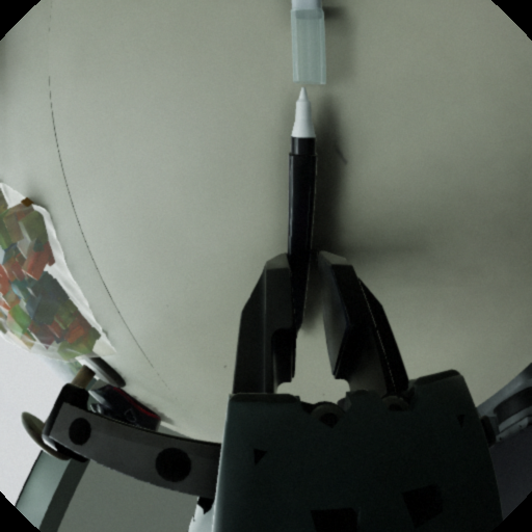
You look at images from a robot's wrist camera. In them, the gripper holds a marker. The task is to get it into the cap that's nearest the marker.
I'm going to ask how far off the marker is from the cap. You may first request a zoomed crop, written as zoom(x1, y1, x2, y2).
zoom(250, 60, 360, 170)
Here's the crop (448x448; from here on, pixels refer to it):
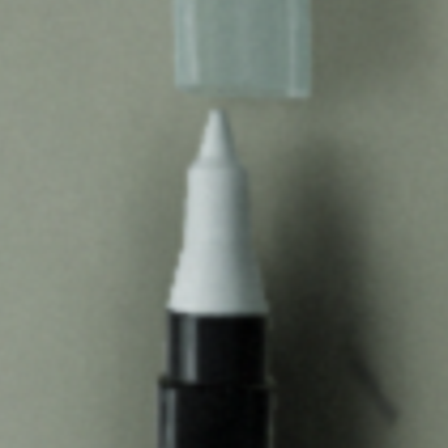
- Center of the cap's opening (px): [244, 91]
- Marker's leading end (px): [218, 108]
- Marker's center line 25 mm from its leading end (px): [216, 396]
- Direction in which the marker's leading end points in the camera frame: [-0.03, -0.79, -0.61]
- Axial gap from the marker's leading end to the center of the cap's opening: 2 mm
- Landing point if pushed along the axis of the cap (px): [218, 88]
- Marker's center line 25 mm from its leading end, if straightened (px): [218, 396]

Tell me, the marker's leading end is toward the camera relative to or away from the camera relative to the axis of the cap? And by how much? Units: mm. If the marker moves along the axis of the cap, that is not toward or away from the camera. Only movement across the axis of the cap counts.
Can't tell exactly from this view: probably between 11 mm toward and 3 mm away. A closer look or another angle would help.
